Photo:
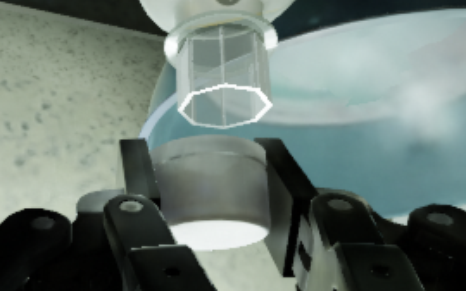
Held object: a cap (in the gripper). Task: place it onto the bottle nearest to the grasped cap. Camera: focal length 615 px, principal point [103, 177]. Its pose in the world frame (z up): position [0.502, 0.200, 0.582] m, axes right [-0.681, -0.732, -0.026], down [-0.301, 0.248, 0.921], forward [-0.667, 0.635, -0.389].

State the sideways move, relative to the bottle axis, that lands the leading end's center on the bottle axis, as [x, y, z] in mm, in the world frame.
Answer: [-9.5, -1.3, 0.0]

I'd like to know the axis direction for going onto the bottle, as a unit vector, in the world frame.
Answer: [0.00, 0.00, -1.00]

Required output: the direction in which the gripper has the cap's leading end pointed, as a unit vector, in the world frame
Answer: [0.07, -0.02, -1.00]

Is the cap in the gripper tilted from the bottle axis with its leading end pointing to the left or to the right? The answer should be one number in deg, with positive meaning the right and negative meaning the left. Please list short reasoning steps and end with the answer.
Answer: Leading end at [204, 157]
20 mm back along its center line: [208, 230]
If it were straight, that would be at [207, 228]
The difference has a component of 1.6 px to the right
At about 3.98 px/mm, that's 1.6 / 3.98 = 0.4 mm
Its rear end leans asin(0.4 / 20) = 1° that way, so its leading end points to the left
=> -1

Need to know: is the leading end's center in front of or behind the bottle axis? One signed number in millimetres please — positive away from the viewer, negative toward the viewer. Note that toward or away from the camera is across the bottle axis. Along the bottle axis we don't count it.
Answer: -7.4

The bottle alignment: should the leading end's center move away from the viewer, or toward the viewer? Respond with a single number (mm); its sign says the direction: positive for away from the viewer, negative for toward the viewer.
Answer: 7.4

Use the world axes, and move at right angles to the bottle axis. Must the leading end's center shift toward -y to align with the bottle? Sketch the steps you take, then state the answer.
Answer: Move to the right ≈ 6.2 mm, along [-0.53, -0.85, 0.00]
Move away from the viewer ≈ 7.4 mm, along [-0.85, 0.53, 0.00]
y: 6.2 × -0.85 + 7.4 × 0.53 = -1.3 mm
=> yes

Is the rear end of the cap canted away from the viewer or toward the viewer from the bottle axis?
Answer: away

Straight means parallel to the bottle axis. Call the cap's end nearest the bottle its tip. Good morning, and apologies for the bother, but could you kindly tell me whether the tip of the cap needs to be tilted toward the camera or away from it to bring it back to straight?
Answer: Away
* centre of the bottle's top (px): [224, 108]
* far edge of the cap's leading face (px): [205, 176]
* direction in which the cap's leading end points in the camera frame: [-0.01, -0.95, 0.32]
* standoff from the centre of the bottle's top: 18.5 mm
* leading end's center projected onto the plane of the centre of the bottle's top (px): [201, 96]
